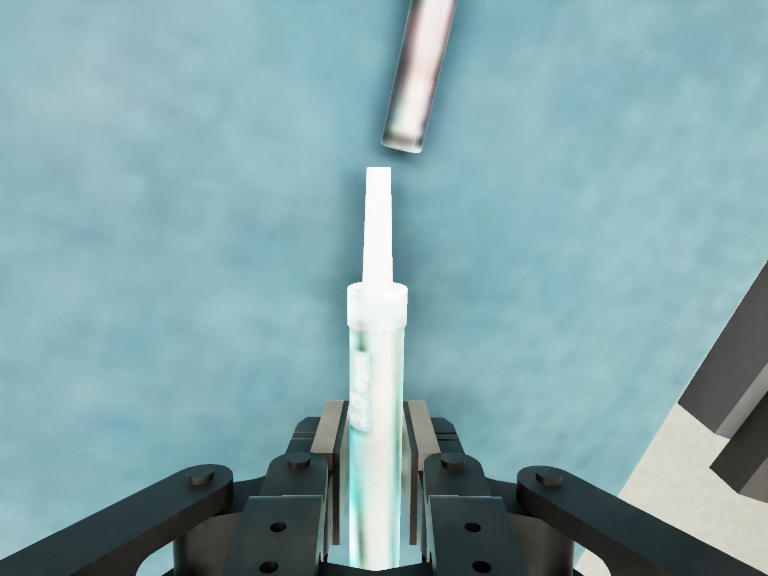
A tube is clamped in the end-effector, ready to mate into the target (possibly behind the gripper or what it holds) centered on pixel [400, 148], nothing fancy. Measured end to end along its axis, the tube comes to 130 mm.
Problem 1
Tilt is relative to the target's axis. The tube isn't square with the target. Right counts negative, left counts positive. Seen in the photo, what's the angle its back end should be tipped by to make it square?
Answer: 12°
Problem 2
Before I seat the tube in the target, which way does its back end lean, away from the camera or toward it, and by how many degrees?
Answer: Toward the camera, by 8 degrees.
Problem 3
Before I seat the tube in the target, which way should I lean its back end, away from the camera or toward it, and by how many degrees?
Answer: Away from the camera, by 8 degrees.
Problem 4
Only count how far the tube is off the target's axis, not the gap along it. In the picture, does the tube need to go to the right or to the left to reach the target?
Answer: It needs to go to the right.
